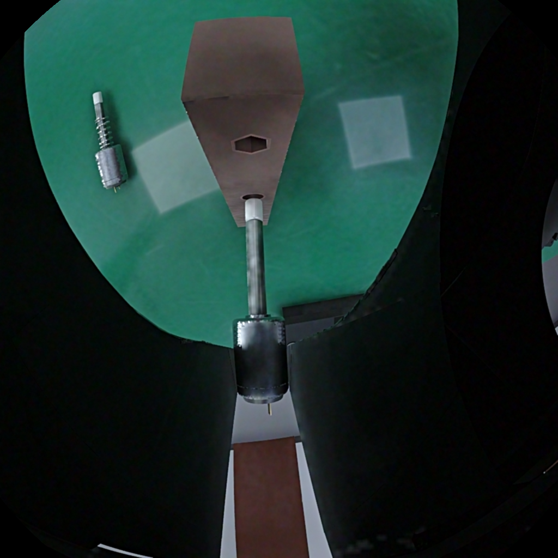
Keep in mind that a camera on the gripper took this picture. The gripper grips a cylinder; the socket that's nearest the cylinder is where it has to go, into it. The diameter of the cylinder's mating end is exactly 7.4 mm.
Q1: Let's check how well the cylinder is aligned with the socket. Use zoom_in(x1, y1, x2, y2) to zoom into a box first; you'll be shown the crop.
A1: zoom_in(190, 170, 290, 270)
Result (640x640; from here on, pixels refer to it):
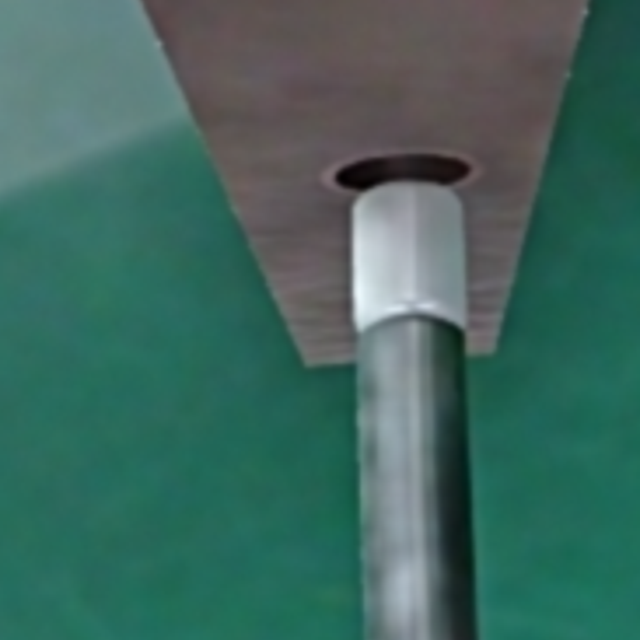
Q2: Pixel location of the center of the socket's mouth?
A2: [402, 174]
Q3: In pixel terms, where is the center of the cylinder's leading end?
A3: [407, 199]
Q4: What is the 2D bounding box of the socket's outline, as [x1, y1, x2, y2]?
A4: [334, 154, 471, 192]
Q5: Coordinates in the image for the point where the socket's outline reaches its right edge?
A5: [471, 170]
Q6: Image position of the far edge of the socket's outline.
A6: [403, 192]
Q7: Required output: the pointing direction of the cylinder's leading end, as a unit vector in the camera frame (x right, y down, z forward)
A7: [-0.06, -0.99, 0.15]
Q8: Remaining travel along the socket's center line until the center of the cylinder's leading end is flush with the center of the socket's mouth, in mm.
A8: 2.8 mm
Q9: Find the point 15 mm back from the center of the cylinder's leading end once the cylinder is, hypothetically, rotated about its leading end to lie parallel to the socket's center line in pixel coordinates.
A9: [420, 414]
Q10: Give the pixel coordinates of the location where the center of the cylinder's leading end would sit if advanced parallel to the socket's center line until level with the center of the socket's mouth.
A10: [405, 161]
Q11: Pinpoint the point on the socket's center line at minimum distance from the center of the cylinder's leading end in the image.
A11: [404, 211]
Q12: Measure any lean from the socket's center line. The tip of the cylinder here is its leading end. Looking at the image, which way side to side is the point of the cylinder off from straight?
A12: Right
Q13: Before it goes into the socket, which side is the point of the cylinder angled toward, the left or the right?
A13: It's angled toward the right.
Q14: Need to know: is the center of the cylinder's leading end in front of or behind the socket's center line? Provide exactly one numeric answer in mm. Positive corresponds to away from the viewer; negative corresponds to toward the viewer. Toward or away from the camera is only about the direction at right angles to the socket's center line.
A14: -3.1
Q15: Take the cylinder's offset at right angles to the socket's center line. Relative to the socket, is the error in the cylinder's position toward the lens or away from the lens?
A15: Toward the lens
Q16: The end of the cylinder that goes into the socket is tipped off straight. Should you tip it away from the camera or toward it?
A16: toward
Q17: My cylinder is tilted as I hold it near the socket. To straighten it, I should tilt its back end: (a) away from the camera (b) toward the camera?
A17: a
